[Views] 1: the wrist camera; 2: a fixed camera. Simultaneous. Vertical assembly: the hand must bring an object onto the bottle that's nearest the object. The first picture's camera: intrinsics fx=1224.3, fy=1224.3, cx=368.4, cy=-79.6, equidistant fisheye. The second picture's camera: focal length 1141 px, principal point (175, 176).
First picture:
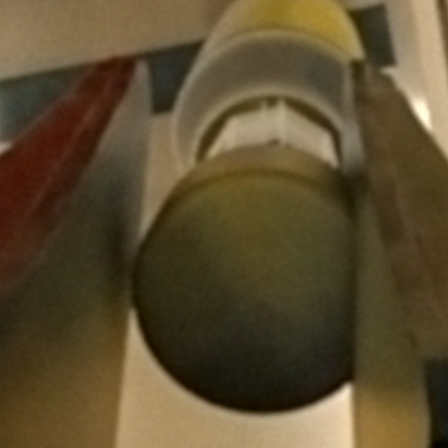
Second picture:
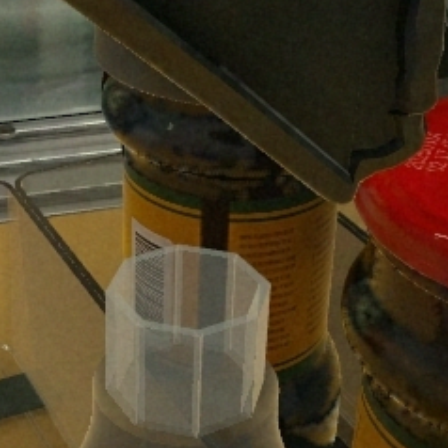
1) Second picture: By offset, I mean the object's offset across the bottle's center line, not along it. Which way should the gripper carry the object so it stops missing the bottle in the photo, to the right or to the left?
It should carry it to the left.

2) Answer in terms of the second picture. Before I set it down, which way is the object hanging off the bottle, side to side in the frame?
Right

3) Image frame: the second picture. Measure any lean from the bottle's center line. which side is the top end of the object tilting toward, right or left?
right
